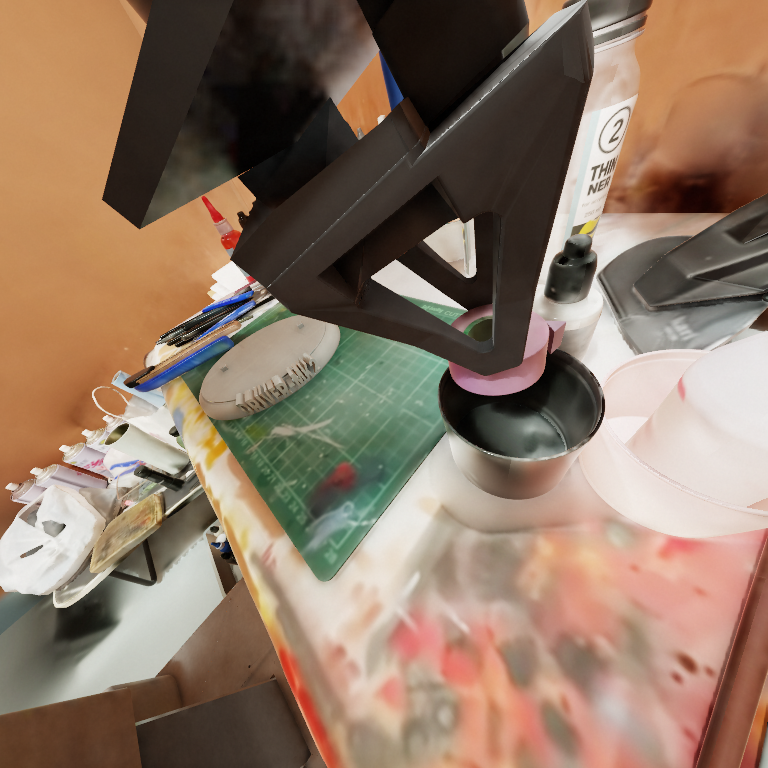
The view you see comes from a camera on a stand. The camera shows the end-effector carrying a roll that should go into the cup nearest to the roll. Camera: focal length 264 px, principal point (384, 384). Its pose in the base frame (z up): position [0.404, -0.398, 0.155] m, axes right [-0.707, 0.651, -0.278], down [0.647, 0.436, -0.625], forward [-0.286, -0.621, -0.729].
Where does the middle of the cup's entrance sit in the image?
(512, 390)

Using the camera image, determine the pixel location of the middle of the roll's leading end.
(493, 361)

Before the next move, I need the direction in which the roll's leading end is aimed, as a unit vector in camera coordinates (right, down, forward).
[0.30, 0.64, 0.71]

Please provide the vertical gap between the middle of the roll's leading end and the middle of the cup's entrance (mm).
1 mm

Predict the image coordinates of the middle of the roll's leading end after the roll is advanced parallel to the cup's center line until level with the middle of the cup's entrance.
(493, 363)

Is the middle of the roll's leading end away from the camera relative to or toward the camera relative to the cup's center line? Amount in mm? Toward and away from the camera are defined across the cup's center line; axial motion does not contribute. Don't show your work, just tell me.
away, 15 mm

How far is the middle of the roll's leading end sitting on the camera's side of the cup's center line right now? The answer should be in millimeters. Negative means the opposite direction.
-15

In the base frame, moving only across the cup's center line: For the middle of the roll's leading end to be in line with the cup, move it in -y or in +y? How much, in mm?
+y, 15 mm

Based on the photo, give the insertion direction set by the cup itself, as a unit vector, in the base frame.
[0.00, 0.00, -1.00]

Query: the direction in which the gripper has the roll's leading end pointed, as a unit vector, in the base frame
[0.00, 0.03, -1.00]

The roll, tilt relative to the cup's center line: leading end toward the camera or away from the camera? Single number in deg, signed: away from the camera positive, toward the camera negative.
-0.8

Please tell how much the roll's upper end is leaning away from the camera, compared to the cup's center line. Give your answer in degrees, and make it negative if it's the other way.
0.8

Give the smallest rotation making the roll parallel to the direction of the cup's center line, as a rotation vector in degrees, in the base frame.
[-2, 0, 0]

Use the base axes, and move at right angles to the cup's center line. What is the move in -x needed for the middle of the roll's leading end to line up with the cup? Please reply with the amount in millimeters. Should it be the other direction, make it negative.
-9
